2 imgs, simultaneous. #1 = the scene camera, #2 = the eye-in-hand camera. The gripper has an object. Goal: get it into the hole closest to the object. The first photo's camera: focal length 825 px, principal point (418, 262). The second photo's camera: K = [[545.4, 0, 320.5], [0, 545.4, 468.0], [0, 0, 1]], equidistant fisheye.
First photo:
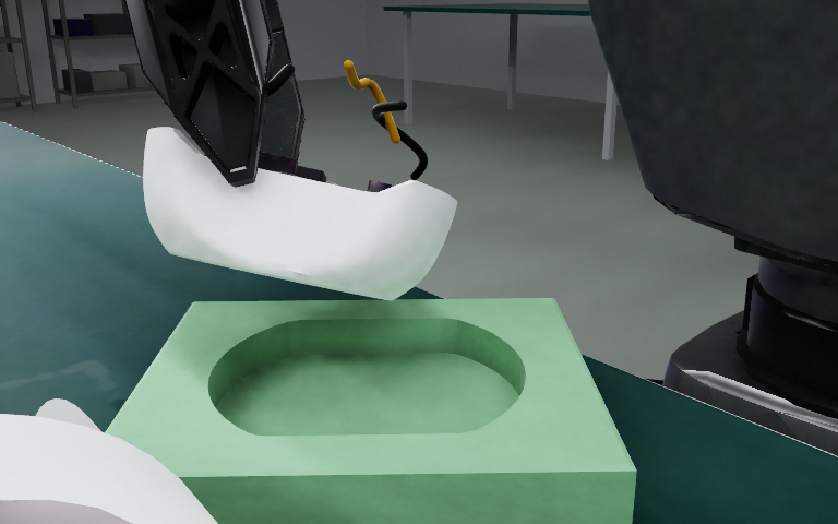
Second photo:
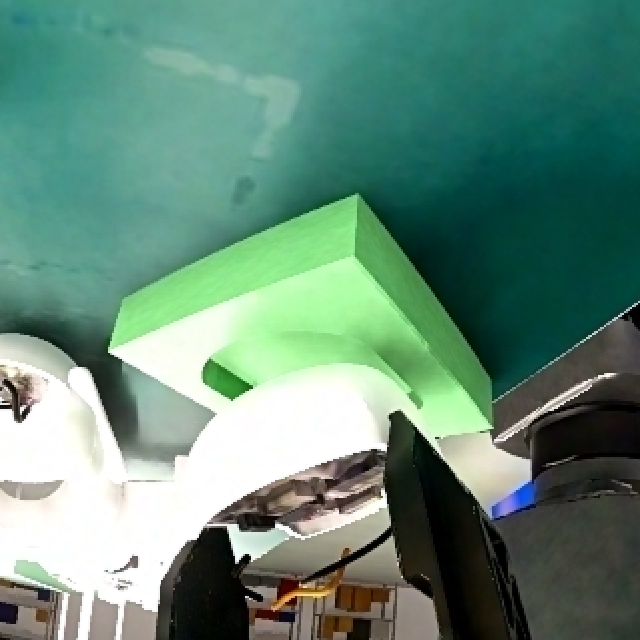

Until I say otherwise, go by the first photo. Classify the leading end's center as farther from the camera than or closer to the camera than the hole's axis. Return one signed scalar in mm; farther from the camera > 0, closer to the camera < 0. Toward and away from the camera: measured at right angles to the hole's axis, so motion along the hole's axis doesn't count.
13.4
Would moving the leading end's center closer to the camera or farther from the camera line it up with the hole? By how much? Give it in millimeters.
Closer, 13.4 mm
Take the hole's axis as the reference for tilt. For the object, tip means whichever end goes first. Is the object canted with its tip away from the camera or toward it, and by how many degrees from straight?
Tip toward the camera, 19°
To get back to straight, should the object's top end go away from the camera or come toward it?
Toward
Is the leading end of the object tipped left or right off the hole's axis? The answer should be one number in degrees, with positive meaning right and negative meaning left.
-15
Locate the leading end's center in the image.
(283, 277)
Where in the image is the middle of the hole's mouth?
(368, 368)
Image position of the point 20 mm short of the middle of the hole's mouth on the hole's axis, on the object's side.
(366, 296)
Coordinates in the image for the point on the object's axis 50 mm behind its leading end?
(323, 93)
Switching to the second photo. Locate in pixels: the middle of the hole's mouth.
(313, 391)
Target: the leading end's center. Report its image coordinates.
(296, 417)
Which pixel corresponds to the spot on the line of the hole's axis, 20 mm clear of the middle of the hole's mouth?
(308, 443)
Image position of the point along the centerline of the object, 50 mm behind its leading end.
(352, 572)
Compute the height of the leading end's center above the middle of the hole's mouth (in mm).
21.4 mm
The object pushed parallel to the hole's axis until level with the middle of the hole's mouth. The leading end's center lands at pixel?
(302, 357)
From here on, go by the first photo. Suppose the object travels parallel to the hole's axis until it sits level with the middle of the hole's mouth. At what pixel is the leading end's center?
(287, 351)
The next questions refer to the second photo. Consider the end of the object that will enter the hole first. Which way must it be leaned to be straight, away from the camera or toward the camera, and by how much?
Toward the camera, 2°
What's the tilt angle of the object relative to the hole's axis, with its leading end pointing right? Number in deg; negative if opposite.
-24
